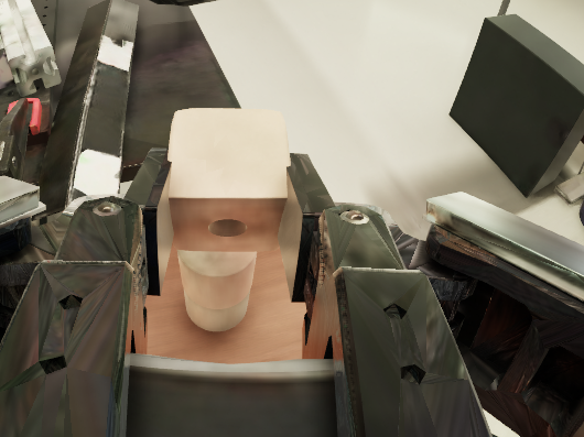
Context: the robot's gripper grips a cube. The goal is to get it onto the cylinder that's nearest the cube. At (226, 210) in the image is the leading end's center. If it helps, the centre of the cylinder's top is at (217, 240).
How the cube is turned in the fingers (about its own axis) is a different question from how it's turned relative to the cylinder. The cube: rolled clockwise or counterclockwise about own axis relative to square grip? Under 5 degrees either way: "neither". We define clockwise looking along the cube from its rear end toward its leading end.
neither
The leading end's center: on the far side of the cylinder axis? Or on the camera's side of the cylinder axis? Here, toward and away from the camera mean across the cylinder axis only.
Camera's side
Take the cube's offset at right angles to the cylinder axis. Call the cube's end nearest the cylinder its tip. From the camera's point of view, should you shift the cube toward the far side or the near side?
The far side
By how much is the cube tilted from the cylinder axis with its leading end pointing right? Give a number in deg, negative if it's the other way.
0
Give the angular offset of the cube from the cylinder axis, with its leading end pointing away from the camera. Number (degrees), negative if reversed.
7
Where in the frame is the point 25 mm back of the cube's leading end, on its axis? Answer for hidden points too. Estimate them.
(228, 161)
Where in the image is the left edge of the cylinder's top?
(175, 240)
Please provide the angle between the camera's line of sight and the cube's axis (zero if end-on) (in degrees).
30 degrees
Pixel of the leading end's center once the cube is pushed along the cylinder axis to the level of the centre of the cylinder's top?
(225, 253)
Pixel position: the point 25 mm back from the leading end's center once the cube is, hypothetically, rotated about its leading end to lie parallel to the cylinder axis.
(228, 151)
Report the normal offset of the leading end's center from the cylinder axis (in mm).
5.8 mm
